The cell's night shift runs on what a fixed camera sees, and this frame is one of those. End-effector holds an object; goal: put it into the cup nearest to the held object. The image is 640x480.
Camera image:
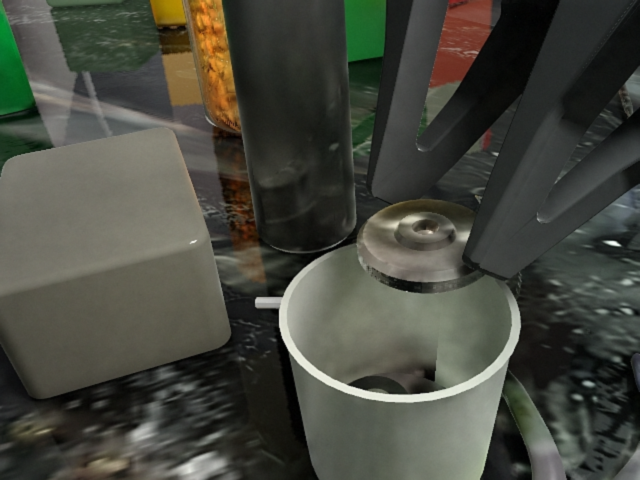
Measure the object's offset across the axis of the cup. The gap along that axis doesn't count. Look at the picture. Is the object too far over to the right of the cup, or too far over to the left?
right
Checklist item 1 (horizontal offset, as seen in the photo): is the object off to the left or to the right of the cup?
Right
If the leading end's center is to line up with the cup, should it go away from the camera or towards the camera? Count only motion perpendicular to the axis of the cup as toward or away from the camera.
away
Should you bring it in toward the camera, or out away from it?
Out away from it
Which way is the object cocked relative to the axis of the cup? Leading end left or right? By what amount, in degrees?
2° right
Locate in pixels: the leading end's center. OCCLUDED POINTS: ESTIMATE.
[425, 251]
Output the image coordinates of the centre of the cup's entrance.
[396, 306]
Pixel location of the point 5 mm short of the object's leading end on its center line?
[425, 234]
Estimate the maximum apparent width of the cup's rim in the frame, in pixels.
224
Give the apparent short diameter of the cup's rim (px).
152
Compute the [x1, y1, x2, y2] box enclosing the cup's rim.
[287, 242, 511, 394]
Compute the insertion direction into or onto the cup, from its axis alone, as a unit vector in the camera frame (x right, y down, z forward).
[0.07, 0.82, 0.57]
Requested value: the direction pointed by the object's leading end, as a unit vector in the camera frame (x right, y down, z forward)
[0.10, 0.81, 0.58]
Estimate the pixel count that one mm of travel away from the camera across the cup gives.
2.7
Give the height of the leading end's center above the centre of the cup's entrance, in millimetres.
19
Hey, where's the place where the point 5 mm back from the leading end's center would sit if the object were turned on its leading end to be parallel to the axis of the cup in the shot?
[425, 234]
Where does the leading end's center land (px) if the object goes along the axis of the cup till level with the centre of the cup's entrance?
[422, 312]
